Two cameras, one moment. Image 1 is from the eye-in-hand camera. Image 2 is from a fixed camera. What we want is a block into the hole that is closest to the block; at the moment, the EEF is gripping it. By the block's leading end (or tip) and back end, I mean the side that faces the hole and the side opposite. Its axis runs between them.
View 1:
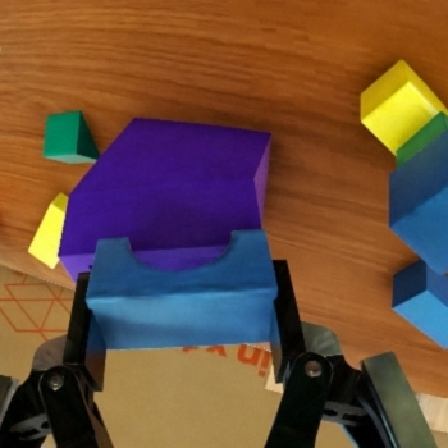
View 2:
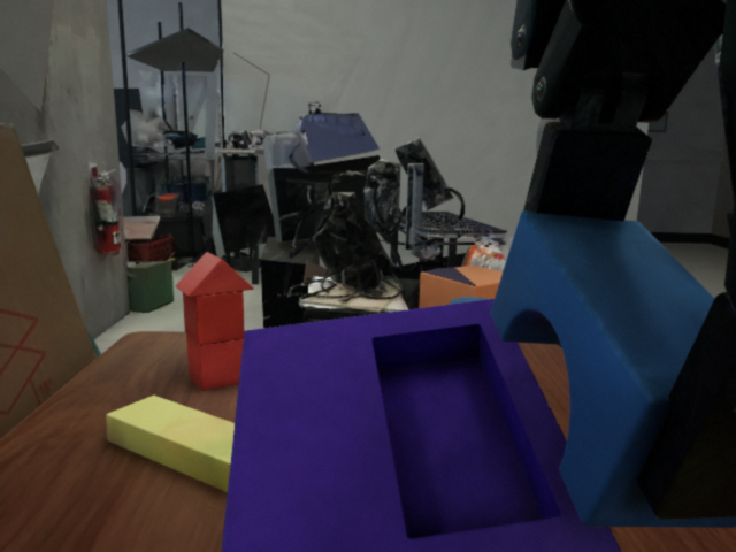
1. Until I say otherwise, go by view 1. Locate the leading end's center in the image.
(183, 261)
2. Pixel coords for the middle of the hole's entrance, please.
(163, 278)
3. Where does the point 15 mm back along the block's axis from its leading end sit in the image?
(183, 291)
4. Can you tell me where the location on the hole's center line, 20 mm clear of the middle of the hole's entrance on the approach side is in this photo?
(162, 319)
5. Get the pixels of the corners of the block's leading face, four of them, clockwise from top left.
(97, 238), (265, 227), (261, 283), (113, 291)
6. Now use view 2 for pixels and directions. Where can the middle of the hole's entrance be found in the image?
(450, 411)
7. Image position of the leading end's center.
(590, 402)
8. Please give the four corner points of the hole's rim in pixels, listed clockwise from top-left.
(371, 337), (479, 323), (562, 516), (407, 539)
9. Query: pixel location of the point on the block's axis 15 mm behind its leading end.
(616, 347)
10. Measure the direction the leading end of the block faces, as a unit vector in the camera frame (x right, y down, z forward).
[-0.14, 0.84, 0.53]
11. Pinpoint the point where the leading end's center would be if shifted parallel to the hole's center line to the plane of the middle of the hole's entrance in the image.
(585, 433)
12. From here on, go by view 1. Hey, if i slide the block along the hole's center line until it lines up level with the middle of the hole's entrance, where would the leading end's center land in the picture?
(183, 241)
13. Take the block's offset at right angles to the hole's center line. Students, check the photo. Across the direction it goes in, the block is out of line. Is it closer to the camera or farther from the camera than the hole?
Closer
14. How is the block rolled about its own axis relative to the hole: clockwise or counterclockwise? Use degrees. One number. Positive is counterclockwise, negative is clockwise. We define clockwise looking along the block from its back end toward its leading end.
-1
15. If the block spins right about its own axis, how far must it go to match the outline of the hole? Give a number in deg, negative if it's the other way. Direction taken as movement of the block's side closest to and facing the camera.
-1
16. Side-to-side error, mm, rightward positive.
8.4 mm
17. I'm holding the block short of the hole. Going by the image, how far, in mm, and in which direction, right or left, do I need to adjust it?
8.4 mm, left
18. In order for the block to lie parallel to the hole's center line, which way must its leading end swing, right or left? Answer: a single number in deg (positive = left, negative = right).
1
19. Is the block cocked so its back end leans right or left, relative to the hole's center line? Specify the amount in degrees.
1° left
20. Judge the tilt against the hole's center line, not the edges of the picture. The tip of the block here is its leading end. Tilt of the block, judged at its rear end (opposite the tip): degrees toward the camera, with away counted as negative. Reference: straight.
13°
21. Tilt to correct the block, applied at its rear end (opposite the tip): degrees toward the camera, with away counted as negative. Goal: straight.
-13°
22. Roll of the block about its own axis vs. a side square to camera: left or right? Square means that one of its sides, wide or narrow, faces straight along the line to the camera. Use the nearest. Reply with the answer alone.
left
